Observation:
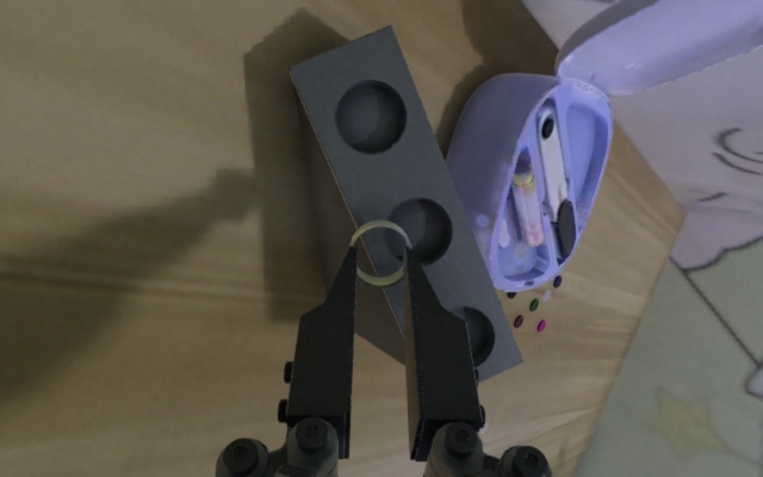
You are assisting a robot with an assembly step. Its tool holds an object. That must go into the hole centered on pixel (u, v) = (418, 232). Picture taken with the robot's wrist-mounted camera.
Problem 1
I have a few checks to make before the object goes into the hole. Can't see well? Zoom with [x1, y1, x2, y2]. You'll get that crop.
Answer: [250, 140, 510, 400]
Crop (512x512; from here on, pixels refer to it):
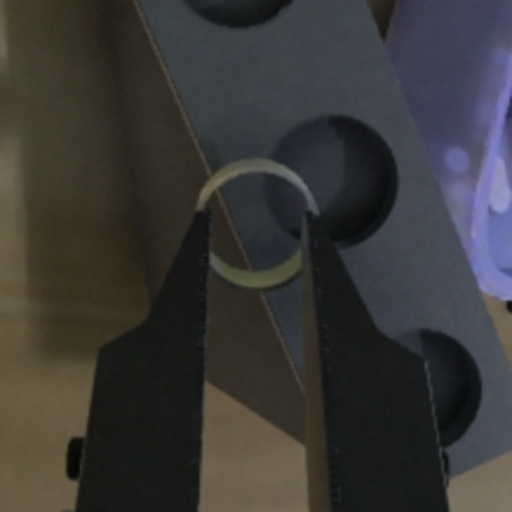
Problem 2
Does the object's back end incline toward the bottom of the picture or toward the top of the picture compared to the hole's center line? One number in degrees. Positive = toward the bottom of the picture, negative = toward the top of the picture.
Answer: +1.2
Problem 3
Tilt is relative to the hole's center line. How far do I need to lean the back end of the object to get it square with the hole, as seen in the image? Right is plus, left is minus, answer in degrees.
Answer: 4.3°
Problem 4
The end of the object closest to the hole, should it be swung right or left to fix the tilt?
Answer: It should be swung left.
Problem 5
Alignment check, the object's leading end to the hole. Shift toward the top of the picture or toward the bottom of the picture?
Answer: up
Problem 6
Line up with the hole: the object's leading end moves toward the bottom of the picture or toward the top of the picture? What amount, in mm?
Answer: 5 mm up
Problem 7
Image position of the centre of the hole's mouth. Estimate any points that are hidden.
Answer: (331, 183)
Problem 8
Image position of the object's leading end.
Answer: (255, 218)
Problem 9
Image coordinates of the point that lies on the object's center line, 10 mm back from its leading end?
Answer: (257, 229)
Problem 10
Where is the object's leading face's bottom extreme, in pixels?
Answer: (255, 276)
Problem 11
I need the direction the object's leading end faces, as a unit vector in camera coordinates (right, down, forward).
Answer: [-0.04, -0.14, 0.99]
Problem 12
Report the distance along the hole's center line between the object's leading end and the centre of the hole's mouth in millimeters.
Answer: Can't tell exactly when looking along the axis: about 0 to 15 mm. A look from the side would help.
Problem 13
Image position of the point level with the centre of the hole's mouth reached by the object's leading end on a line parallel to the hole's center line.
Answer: (249, 210)
